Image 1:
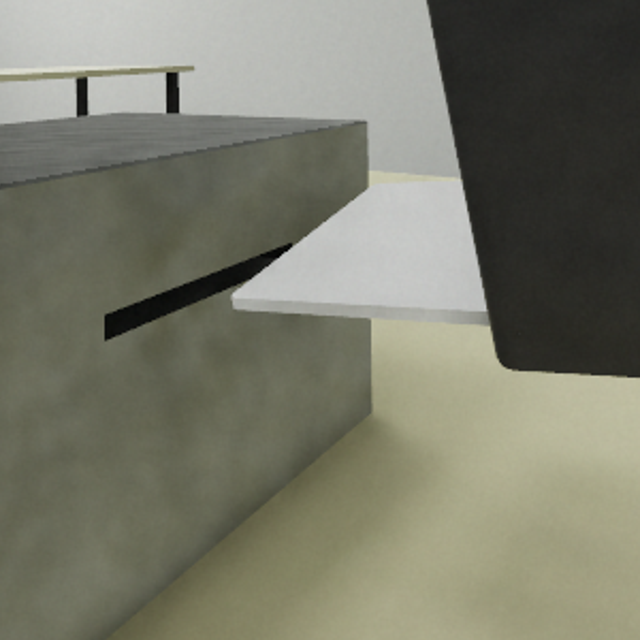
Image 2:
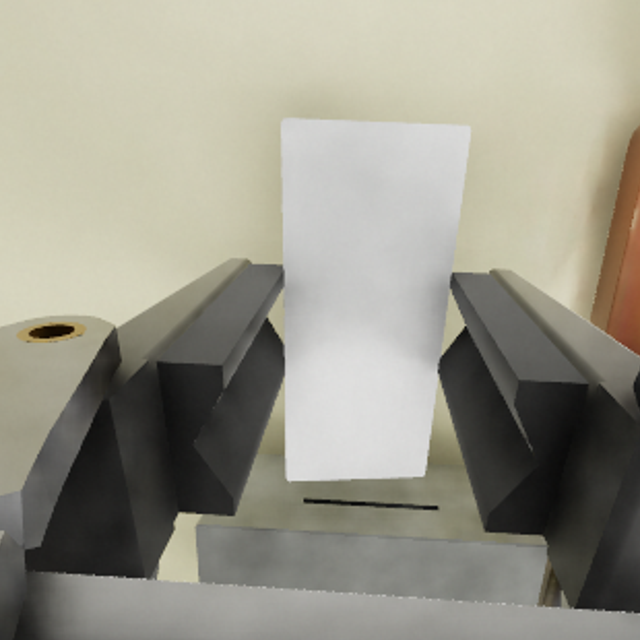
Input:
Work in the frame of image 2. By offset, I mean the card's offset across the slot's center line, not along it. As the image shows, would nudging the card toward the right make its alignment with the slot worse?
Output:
No
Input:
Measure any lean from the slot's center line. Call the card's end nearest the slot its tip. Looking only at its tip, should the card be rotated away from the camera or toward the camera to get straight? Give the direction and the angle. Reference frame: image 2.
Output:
Toward the camera, 7°
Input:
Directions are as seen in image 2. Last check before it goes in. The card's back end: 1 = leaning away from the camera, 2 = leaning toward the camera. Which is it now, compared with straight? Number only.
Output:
2
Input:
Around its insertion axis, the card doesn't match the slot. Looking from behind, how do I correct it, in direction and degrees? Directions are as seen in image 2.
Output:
Clockwise by 10°
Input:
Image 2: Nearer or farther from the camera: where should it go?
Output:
farther
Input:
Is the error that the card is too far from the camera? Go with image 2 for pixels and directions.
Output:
No
